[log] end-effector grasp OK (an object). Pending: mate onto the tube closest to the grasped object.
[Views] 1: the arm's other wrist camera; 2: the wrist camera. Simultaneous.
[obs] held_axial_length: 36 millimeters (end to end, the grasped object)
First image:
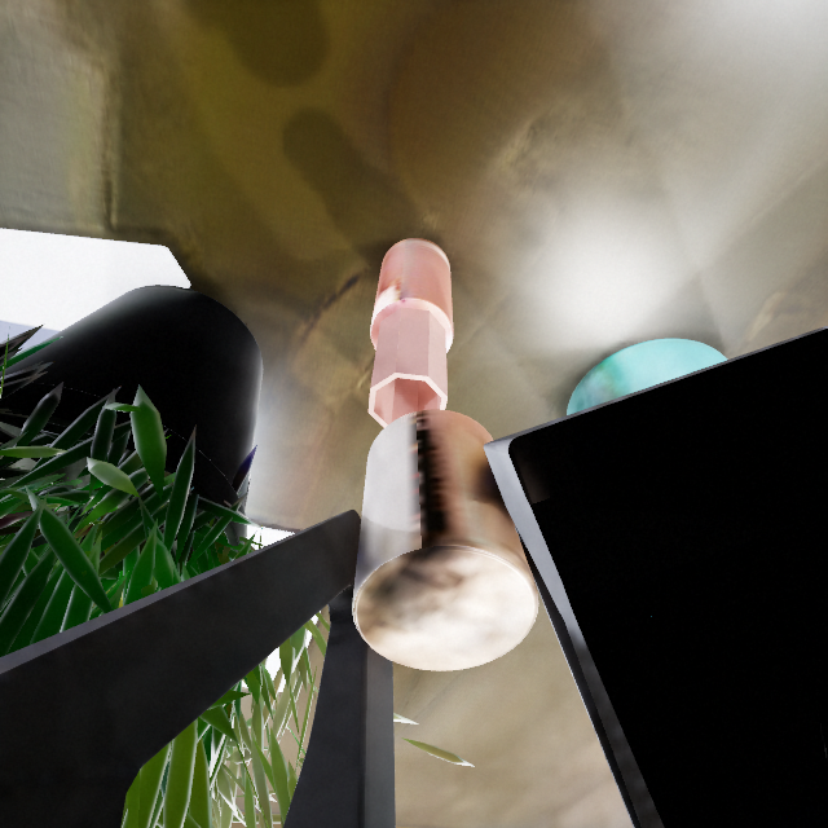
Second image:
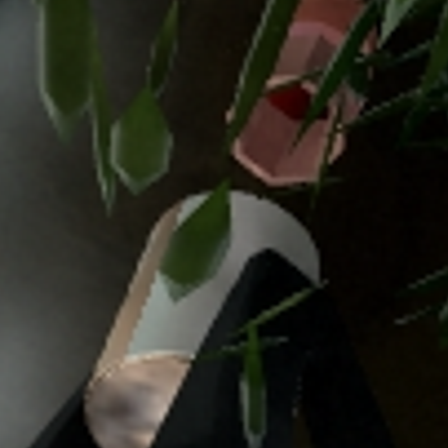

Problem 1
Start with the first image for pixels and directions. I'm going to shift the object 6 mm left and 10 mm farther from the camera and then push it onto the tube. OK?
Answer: No. Swing the object's back end 2° left and 11° farther from the camera, pivoting on its leading end. Then make that move, and push it straight on.
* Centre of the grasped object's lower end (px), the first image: (433, 464)
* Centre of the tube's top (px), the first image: (407, 405)
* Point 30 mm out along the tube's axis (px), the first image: (401, 496)
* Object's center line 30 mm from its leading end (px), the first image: (443, 583)
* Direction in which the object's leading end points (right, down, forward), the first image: [-0.02, -0.50, 0.87]
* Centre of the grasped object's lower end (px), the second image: (234, 261)
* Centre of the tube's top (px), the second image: (285, 131)
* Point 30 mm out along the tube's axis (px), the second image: (258, 195)
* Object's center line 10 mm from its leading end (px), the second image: (222, 303)
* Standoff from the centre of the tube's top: 30 mm
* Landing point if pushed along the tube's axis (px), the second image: (264, 188)
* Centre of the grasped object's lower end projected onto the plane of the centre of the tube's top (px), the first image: (433, 375)

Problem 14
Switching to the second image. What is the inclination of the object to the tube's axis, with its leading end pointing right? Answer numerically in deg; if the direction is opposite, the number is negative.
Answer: -4
